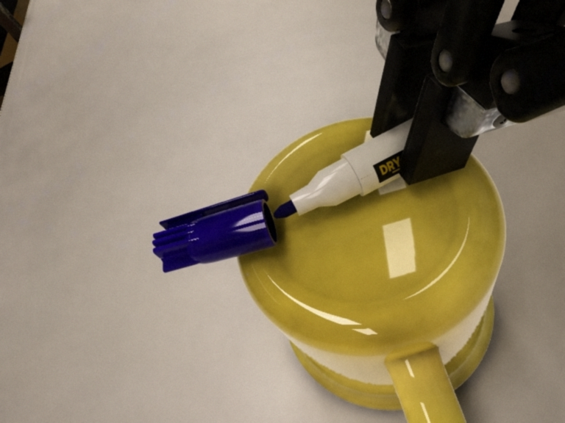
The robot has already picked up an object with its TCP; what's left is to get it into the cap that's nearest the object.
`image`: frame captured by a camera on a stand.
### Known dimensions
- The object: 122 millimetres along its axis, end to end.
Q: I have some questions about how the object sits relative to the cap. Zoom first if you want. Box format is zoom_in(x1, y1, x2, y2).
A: zoom_in(220, 150, 350, 280)
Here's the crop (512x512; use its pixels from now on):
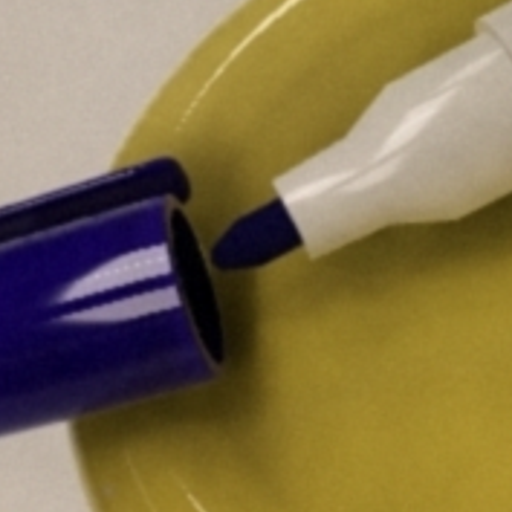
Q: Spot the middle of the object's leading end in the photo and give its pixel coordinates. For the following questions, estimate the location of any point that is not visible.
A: x=210, y=263
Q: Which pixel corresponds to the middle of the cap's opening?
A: x=197, y=285
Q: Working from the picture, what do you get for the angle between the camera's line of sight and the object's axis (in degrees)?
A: 89°
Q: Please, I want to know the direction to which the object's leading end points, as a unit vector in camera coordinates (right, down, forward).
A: [-0.89, 0.46, -0.01]
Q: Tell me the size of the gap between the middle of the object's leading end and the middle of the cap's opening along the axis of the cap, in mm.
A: 1.4 mm
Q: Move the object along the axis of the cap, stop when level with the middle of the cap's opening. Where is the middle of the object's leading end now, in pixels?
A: x=193, y=267
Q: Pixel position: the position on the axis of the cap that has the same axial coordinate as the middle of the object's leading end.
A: x=214, y=280
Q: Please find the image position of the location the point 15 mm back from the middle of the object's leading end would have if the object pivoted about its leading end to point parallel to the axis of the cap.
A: x=387, y=212
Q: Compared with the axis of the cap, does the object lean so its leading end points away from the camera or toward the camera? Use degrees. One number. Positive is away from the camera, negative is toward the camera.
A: -9
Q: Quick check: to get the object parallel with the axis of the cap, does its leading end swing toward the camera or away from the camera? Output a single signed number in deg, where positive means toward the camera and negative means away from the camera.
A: -9
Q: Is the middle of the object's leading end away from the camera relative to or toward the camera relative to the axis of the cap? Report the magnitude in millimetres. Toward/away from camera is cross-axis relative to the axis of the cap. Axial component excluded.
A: away, 0.6 mm
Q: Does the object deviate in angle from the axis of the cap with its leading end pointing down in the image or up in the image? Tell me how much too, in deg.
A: down, 12°
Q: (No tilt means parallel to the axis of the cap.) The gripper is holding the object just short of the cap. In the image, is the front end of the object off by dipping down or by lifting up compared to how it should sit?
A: down
